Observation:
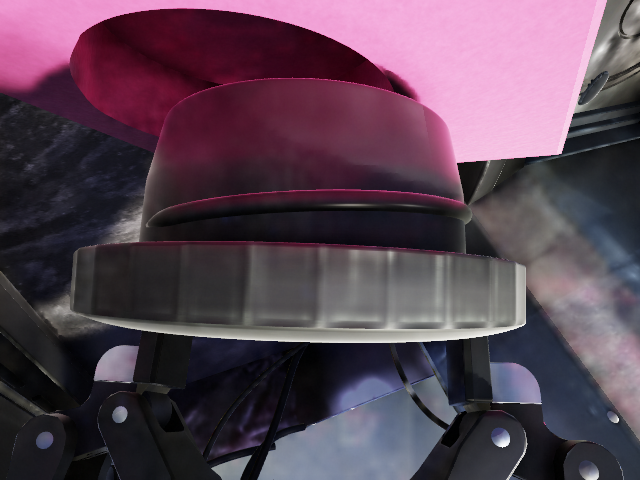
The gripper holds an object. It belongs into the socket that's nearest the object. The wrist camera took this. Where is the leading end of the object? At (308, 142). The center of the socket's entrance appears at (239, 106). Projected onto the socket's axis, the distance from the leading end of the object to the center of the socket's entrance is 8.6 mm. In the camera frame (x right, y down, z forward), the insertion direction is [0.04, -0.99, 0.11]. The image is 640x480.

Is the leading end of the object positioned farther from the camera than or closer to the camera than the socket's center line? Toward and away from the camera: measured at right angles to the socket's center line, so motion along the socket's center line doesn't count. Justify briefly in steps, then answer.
Leading end at (308, 142), socket at (239, 106)
Gap along the axis ≈ 8.6 mm
Pushed straight in, it lands at (309, 107)
Its miss has a component of 5.5 px closer to the camera
Scale that way ≈ 1.69 px/mm
Offset = 5.5 / 1.69 = 3.3 mm
=> Closer
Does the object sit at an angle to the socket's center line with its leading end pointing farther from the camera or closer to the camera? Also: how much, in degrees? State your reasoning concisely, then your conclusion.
If it were straight, the object would be seen about 71° from end-on
It's seen about 71° from end-on
Its back end leans 71 - 71 = 0°
=> 0 degrees
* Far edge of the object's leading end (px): (298, 177)
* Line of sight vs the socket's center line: 68 degrees
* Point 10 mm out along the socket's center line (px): (236, 147)
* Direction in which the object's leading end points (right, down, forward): [0.03, -0.99, 0.12]
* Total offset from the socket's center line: 17.1 mm
